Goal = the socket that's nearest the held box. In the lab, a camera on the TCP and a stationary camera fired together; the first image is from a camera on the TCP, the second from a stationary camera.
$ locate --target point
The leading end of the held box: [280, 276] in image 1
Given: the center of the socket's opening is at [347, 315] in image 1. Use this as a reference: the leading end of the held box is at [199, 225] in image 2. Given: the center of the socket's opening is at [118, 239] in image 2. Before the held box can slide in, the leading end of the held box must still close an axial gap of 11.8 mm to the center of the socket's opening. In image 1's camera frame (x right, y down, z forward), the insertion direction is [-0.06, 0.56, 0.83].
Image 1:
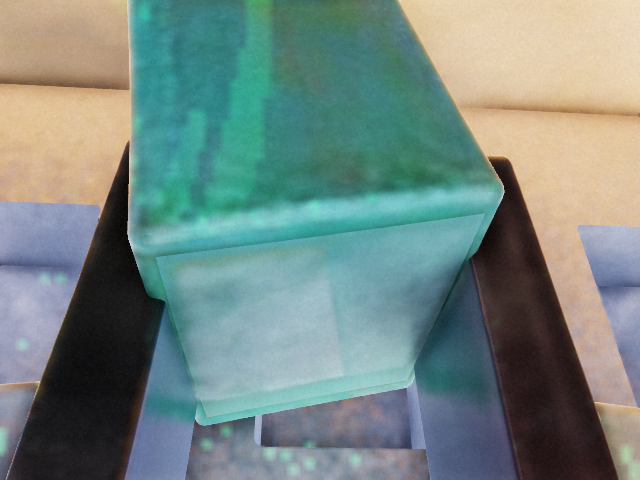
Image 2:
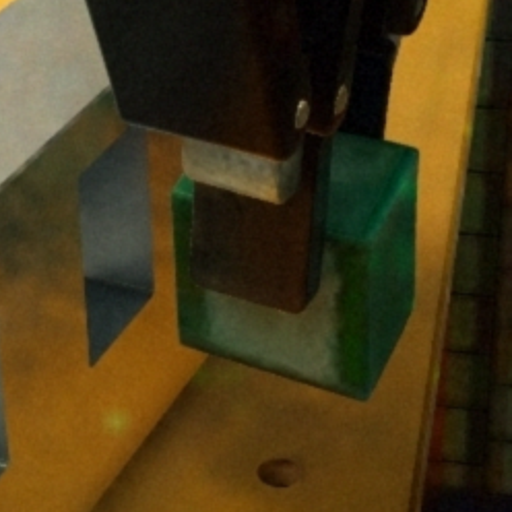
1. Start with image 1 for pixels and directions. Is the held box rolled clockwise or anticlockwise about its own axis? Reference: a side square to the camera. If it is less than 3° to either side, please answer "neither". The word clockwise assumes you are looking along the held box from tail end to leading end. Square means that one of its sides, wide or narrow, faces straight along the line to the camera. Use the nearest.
anticlockwise

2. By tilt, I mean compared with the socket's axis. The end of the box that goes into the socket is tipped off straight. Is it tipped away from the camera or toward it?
toward

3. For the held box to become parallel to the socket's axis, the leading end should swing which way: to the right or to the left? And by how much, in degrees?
1° left

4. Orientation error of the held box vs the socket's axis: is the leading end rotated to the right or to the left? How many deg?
1° right

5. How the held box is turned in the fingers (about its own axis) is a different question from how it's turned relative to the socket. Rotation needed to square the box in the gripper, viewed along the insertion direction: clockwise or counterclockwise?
Clockwise

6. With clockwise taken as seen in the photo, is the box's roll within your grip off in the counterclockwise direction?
Yes

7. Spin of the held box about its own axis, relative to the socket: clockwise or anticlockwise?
anticlockwise

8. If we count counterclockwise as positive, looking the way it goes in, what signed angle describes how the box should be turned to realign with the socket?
-12°
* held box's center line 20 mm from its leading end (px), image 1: [280, 181]
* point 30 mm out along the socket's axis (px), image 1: [374, 205]
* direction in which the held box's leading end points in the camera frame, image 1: [-0.06, 0.62, 0.79]
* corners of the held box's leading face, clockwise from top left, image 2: [223, 100], [230, 253], [175, 346], [163, 192]
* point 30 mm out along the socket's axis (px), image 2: [266, 273]
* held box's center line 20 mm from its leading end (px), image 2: [298, 252]
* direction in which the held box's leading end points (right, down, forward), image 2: [-0.86, -0.23, 0.45]
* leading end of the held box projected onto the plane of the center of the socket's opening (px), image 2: [143, 213]
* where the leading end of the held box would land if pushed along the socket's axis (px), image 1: [280, 312]
